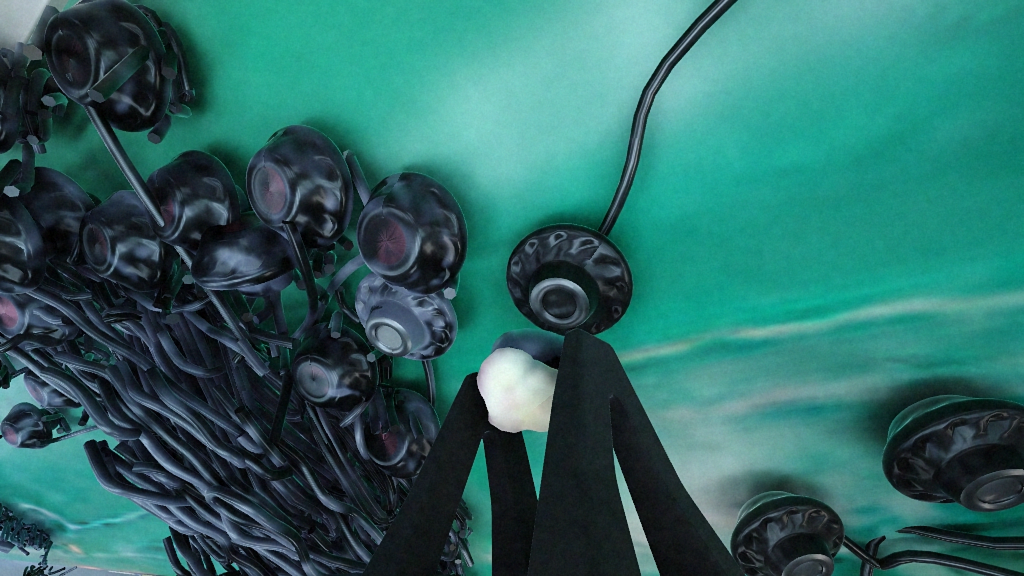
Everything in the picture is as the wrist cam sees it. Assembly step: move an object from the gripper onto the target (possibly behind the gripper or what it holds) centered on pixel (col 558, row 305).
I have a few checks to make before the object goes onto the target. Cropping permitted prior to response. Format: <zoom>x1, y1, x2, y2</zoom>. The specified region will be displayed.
<zoom>400, 210, 660, 470</zoom>
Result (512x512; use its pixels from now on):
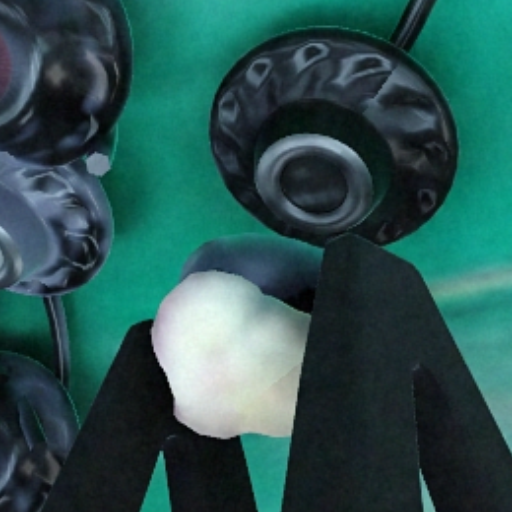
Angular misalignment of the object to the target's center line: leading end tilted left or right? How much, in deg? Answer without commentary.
left, 7 degrees
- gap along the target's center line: 22.9 mm
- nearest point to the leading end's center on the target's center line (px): (274,283)
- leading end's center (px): (273,295)
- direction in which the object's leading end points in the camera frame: [0.22, -0.69, 0.68]
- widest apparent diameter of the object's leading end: 193 px
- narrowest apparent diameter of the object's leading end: 111 px
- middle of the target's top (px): (312,187)
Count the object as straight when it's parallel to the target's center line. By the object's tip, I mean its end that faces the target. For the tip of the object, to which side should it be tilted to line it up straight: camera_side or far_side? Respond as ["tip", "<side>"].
["tip", "far_side"]
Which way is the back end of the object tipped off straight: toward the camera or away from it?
The back end is tipped away from the camera.
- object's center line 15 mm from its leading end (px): (251,398)
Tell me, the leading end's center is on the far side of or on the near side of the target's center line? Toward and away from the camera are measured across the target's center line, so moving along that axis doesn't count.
far side
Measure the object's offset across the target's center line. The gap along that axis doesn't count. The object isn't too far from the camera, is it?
Yes, it is.
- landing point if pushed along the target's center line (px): (311,199)
